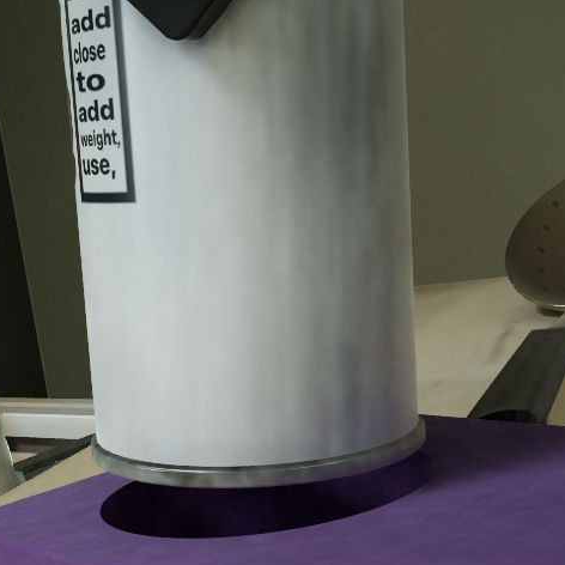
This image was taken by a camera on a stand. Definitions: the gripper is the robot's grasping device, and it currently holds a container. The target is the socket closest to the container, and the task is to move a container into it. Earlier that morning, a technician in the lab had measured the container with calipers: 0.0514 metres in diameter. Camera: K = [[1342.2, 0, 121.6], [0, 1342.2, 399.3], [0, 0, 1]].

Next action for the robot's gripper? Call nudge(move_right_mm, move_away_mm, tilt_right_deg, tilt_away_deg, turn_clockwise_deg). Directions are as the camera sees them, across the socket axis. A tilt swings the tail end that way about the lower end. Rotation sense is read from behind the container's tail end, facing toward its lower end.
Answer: nudge(0.4, -0.7, -5, 1, 0)
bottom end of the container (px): [256, 443]
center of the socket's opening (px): [265, 484]
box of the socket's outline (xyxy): [100, 440, 435, 538]
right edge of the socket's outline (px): [434, 459]
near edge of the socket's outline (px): [272, 532]
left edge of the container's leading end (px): [92, 453]
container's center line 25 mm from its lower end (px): [246, 283]
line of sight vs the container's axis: 76°
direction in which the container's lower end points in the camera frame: [0.08, 0.98, 0.20]
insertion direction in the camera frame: [0.16, 0.97, 0.18]
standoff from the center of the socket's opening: 6.5 mm
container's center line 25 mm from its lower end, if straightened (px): [232, 285]
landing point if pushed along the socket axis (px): [262, 483]
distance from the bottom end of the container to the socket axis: 0.8 mm
